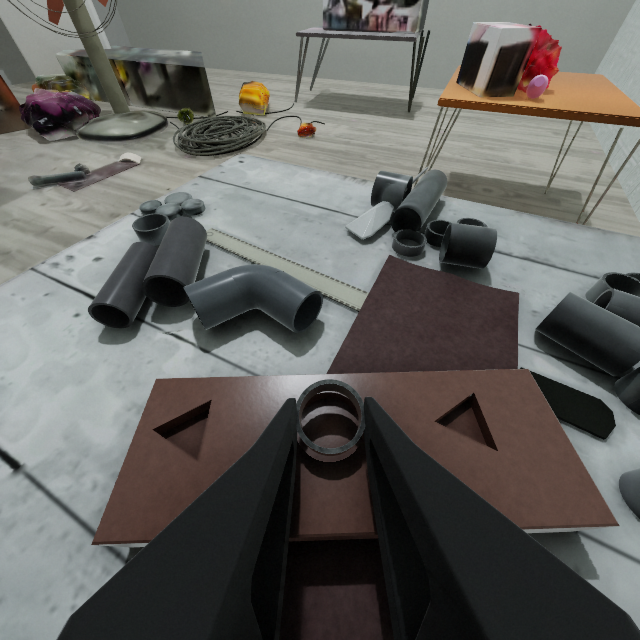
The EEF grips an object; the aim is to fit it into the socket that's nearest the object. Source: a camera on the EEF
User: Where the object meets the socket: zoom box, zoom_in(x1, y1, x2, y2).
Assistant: zoom_in(250, 390, 400, 540)
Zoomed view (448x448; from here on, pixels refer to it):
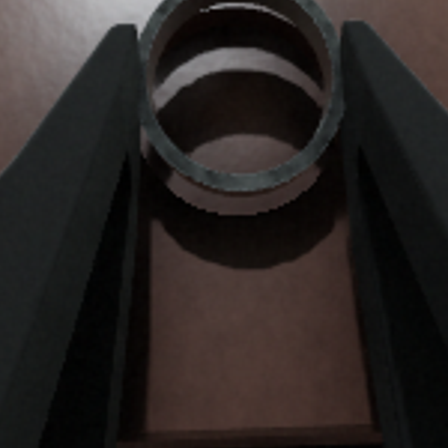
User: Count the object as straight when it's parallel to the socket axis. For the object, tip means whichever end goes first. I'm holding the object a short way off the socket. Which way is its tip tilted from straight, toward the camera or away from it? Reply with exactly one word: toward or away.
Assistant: away
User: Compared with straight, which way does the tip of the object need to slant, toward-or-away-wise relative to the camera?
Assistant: Toward the camera
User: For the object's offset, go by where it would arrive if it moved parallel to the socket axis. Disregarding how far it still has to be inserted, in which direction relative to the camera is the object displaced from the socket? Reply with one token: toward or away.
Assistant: away
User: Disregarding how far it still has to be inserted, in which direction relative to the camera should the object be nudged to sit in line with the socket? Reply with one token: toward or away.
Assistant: toward
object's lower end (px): (238, 88)
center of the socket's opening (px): (236, 102)
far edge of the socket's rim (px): (242, 6)
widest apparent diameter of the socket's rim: 210 px
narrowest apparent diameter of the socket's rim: 205 px
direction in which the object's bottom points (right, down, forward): [0.02, 0.49, 0.87]
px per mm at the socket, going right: 7.1
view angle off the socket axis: 20°
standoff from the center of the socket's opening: 3 mm
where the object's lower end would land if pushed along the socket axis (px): (238, 95)
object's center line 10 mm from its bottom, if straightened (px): (240, 58)
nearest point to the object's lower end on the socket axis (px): (236, 95)
